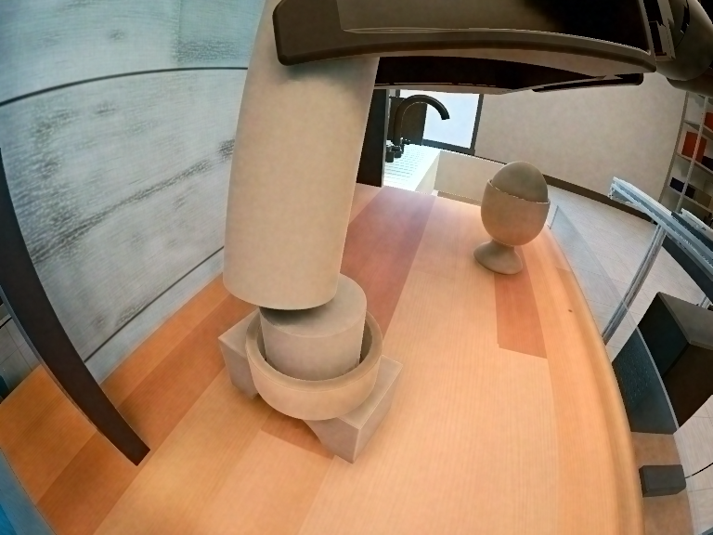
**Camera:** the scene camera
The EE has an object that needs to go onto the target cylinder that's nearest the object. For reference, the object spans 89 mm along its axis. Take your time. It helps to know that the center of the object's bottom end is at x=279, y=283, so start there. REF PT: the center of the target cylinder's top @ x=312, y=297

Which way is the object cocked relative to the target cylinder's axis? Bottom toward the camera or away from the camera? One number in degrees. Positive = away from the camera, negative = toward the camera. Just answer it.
-13

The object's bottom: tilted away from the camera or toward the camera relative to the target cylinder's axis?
toward

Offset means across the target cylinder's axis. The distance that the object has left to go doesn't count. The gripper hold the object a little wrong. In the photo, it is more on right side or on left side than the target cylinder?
Left side

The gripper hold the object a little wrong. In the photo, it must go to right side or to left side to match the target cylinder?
Right side

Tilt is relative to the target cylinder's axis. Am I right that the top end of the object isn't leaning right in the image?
No

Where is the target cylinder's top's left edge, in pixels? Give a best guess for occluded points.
x=257, y=298

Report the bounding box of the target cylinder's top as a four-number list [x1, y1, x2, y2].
[258, 267, 366, 336]

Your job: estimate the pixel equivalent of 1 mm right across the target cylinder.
3.8

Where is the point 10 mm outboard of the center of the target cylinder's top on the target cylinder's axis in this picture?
x=312, y=265

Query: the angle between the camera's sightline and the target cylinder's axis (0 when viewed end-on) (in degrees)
52°

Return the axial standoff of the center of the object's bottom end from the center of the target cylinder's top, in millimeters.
5 mm

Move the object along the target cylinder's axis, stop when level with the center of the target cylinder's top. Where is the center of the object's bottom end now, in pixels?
x=281, y=299

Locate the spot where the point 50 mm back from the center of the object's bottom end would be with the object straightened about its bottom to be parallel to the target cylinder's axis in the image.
x=277, y=67

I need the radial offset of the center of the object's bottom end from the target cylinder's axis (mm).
8 mm
